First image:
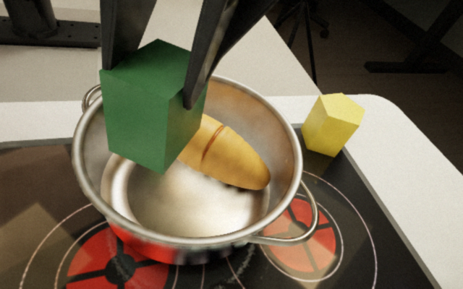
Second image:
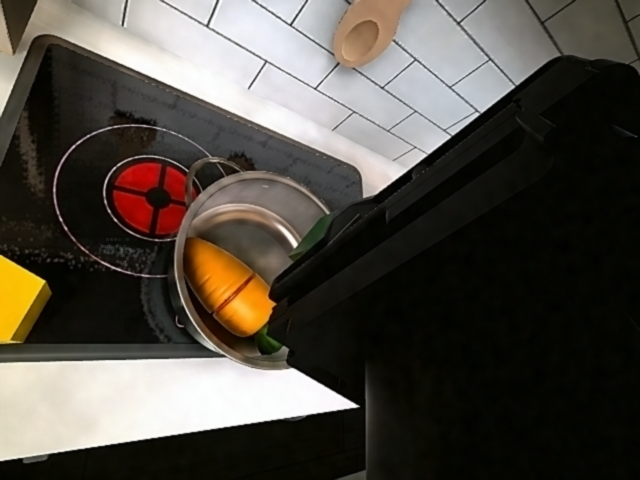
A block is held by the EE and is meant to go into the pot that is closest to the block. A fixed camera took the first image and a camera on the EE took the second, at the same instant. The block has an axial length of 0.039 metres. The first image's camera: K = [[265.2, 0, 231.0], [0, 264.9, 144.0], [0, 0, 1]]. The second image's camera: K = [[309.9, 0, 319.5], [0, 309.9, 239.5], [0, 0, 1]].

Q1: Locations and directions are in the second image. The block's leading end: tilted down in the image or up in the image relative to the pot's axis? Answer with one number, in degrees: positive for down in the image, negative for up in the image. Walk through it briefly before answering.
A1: Leading end at [318, 251]
10 mm back along its center line: [327, 248]
If it were straight, that would be at [328, 247]
The difference has a component of 0.8 px down in the image
At about 1.63 px/mm, that's 0.8 / 1.63 = 0.5 mm
Its rear end leans asin(0.5 / 10) = 3° that way, so its leading end points up in the image
So: -3
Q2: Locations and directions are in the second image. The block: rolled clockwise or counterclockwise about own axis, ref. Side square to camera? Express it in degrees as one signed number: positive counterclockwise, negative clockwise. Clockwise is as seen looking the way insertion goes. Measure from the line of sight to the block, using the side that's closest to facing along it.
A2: +29
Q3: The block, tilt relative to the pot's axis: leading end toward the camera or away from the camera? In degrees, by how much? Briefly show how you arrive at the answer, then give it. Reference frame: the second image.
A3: If it were straight, the block would be seen about 40° from end-on
It's seen about 35° from end-on
Its rear end leans 40 - 35 = 5° toward the camera, so its leading end points away from the camera
So: away, 5°
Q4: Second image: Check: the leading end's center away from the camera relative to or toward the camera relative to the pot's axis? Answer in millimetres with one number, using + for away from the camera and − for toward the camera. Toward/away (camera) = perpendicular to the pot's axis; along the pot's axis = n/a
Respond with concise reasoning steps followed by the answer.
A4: The second image: leading end at [318, 251], pot at [281, 262]
The first image: leading end at [158, 138], pot at [197, 134]
Let g be the gap along the axis, d the offset away from the second image's camera, and s the offset downward in the second image
s ≈ 2.3 mm
In the second image it looks 24.5 mm out along the axis: 0.54 g + 0.84 d - 0.01 s = 24.5
In the first image it looks -4.6 mm out along the axis: 0.68 g - 0.52 d + 0.51 s = -4.6
Solving: g = 9.3 mm, d = 23.2 mm
So: +23.2
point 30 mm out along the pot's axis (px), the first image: [203, 91]
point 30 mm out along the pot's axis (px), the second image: [309, 250]
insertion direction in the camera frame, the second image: [-0.59, 0.27, 0.76]
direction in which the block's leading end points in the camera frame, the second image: [-0.55, 0.20, 0.81]
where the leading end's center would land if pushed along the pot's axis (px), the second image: [310, 254]
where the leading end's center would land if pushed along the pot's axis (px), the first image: [158, 150]
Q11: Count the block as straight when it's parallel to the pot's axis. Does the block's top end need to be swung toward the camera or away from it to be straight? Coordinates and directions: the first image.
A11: The top end needs to be swung toward the camera.
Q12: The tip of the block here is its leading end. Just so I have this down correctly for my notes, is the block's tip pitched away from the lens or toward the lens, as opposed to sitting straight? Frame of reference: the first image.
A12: Toward
